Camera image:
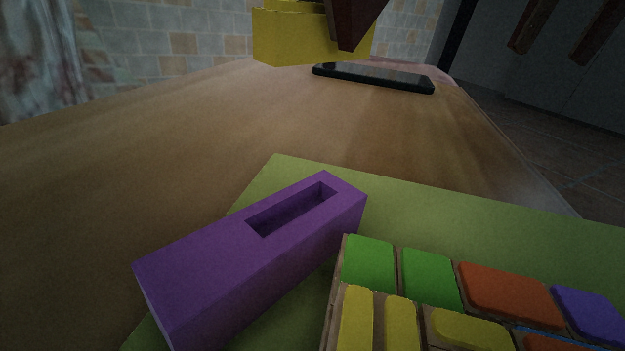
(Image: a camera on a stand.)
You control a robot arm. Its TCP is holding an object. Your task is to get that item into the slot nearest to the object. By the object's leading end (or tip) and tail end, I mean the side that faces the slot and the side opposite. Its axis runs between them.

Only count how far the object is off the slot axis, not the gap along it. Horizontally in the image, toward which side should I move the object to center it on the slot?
The left.

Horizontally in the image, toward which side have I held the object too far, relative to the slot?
The right.

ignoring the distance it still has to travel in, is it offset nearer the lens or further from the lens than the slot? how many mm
further from the lens, 5.0 mm
